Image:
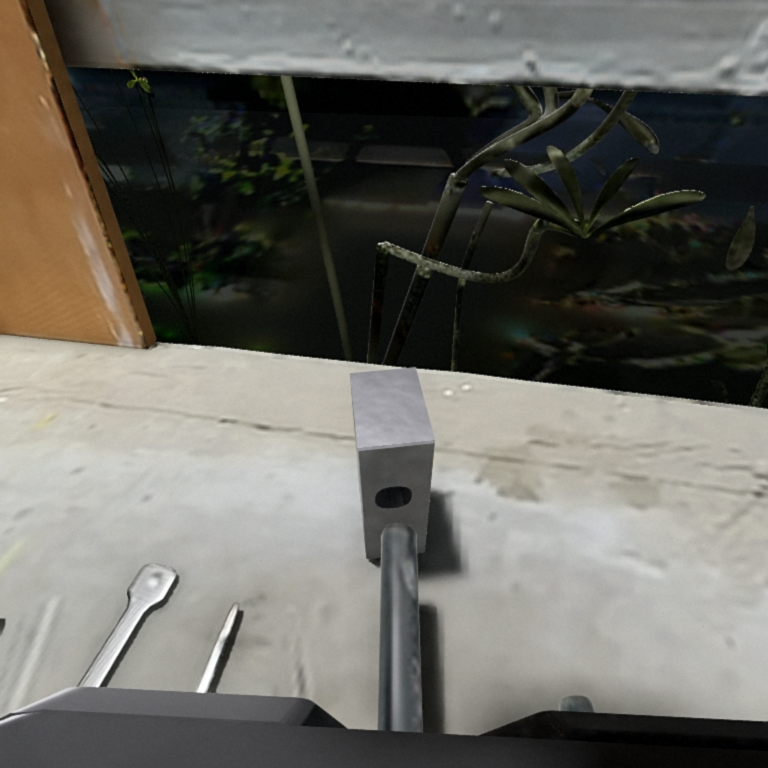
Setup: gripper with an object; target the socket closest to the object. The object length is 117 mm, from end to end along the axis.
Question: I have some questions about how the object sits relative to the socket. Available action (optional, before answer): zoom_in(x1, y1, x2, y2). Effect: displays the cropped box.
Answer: zoom_in(290, 430, 520, 660)
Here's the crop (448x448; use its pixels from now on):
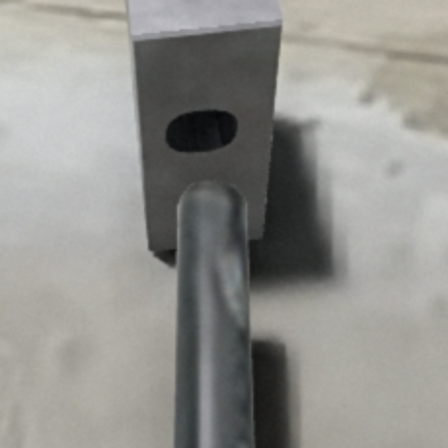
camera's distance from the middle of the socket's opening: 13.0 cm
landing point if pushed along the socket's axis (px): [202, 128]
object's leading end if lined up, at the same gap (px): [211, 193]
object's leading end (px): [212, 189]
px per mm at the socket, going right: 7.2

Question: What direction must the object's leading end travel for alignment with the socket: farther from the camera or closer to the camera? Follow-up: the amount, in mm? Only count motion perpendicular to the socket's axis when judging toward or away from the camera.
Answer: farther, 0.8 mm

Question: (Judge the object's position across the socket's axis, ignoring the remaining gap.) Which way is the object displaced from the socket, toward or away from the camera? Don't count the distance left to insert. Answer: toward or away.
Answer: toward
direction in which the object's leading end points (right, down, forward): [0.02, -0.74, 0.67]

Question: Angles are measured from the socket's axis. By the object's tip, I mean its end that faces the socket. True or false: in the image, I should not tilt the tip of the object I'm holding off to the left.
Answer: False

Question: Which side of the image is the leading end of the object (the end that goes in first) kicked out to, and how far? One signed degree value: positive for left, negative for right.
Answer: -8.5°

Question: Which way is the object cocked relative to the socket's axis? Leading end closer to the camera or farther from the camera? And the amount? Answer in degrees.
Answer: closer, 4.6°
